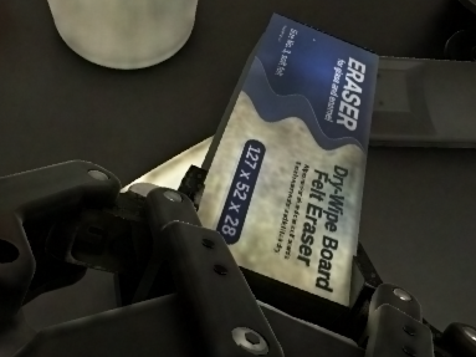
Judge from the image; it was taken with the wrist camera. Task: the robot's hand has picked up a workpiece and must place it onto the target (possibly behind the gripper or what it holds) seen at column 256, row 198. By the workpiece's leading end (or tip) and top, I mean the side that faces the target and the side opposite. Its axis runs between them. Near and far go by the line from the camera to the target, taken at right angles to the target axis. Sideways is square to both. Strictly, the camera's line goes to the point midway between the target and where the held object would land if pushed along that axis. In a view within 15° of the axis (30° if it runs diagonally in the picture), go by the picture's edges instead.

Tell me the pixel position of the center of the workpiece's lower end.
[272, 171]
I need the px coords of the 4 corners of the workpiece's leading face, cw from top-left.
[249, 55], [350, 97], [308, 349], [148, 288]
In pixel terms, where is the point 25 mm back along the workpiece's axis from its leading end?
[294, 131]
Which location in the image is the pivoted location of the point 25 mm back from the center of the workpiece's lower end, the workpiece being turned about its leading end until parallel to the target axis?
[287, 145]
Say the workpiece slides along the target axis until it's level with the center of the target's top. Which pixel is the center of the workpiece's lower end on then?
[257, 197]
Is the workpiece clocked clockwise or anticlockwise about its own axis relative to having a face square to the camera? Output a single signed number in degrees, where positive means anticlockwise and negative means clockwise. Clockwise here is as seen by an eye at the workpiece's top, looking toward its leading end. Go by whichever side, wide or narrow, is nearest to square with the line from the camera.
9.5
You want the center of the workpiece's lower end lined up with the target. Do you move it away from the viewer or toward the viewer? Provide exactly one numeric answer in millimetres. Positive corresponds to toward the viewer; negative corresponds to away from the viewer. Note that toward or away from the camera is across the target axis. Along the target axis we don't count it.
0
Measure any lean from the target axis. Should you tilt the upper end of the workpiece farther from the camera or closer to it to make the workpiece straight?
closer
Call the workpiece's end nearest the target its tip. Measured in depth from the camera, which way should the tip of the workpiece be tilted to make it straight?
Away from the camera
